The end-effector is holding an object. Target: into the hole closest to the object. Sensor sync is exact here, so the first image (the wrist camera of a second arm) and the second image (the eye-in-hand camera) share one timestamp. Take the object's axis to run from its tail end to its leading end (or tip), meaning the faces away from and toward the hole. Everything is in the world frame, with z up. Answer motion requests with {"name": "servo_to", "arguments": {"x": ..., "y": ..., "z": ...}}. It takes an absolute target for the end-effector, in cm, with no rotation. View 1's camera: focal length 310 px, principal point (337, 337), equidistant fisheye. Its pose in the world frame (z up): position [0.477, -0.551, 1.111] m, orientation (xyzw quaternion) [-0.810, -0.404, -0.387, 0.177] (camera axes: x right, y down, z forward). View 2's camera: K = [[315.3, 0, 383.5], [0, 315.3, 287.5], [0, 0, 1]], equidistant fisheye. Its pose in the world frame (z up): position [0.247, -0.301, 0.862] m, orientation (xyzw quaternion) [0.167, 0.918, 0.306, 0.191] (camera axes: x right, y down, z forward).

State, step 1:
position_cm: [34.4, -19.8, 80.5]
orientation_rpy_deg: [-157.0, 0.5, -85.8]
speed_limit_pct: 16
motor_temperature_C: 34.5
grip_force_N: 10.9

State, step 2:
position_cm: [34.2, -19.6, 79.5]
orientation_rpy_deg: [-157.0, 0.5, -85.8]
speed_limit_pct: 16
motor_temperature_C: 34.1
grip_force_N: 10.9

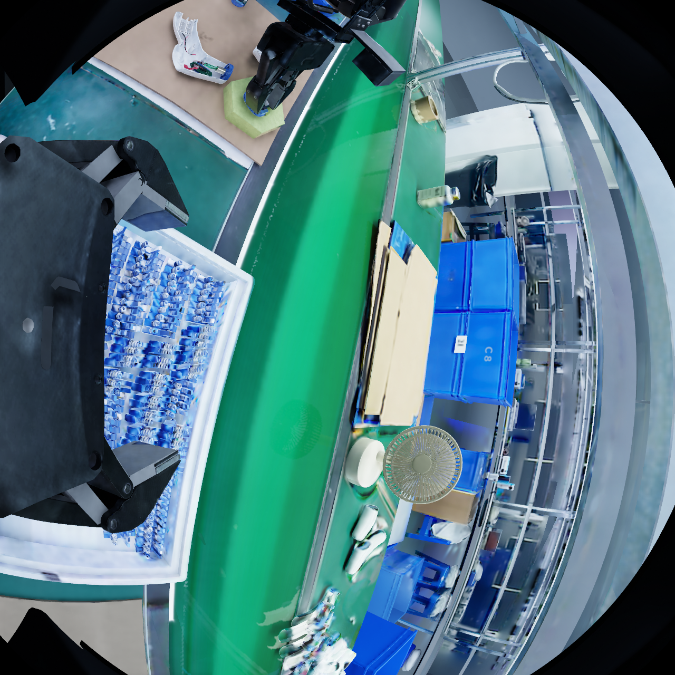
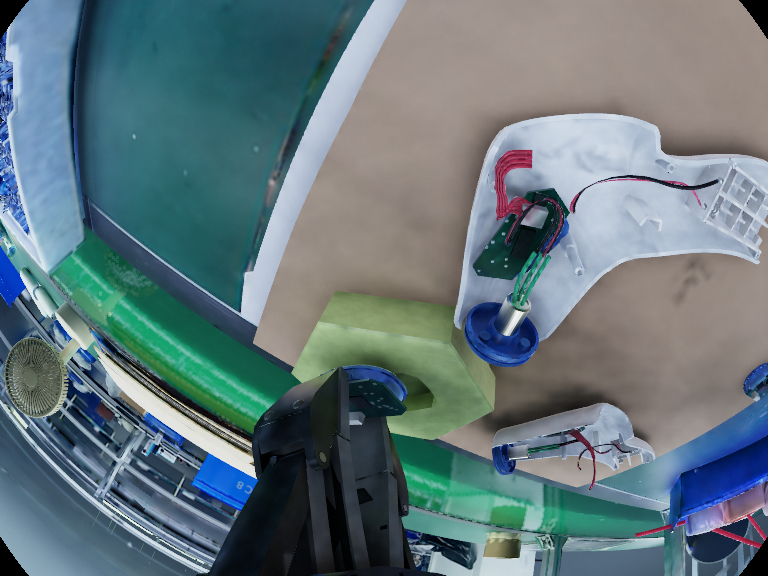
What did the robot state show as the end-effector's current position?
[34.2, -19.6, 79.5]
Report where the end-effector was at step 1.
[34.4, -19.8, 80.5]
